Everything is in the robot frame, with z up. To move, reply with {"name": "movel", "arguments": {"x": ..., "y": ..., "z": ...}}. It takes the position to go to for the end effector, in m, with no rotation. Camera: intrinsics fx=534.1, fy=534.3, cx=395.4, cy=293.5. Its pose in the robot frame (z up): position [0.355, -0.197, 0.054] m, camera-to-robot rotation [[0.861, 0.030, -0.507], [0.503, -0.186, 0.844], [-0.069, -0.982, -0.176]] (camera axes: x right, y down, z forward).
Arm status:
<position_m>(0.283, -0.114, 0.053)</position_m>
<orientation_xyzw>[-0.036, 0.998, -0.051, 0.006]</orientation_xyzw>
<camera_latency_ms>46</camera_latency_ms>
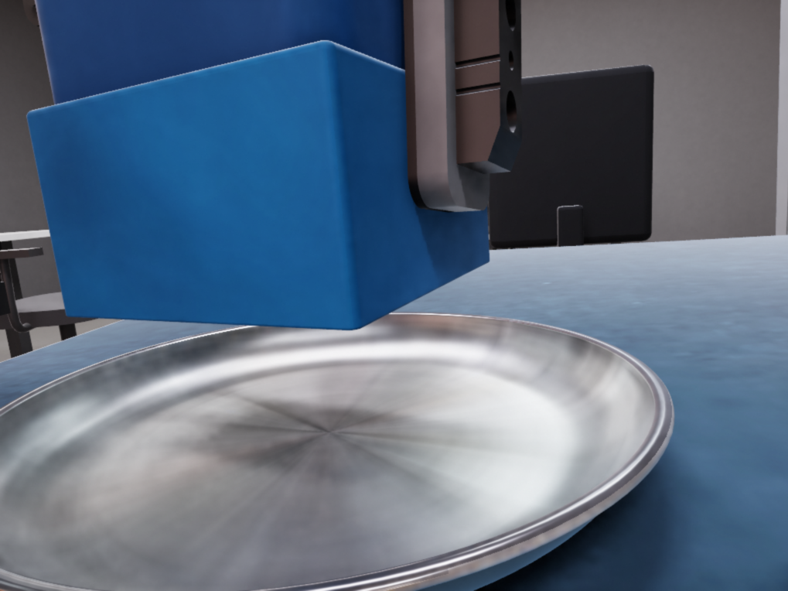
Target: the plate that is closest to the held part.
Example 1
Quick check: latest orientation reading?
[-0.036, 0.998, -0.051, 0.006]
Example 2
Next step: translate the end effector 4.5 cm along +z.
{"name": "movel", "arguments": {"x": 0.283, "y": -0.114, "z": 0.098}}
